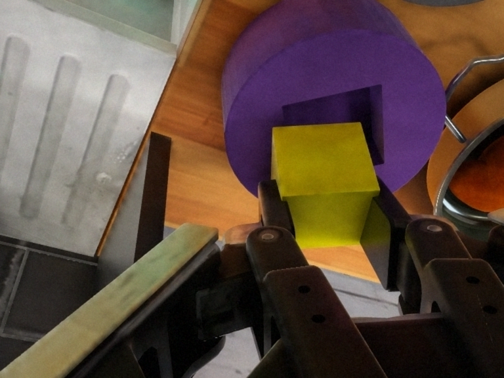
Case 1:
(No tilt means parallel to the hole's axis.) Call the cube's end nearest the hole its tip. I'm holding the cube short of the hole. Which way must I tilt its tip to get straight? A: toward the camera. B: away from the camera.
B

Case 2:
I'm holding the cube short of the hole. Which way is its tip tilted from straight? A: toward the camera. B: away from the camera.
A

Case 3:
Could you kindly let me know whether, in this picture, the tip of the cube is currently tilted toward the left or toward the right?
The tip is tilted toward the right.

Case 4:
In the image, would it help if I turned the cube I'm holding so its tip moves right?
No

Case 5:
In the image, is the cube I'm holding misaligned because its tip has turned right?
Yes

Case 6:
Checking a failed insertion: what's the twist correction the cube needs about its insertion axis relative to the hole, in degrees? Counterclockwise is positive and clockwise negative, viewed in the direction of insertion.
10°

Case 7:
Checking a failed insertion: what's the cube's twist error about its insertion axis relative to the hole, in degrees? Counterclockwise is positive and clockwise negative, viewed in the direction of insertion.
-10°

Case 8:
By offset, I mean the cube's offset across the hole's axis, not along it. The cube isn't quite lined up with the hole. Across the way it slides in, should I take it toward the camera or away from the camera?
toward

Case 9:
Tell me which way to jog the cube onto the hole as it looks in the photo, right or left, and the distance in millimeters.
Right, 9.4 millimeters

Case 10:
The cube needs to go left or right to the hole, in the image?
Right

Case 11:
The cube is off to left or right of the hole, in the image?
Left
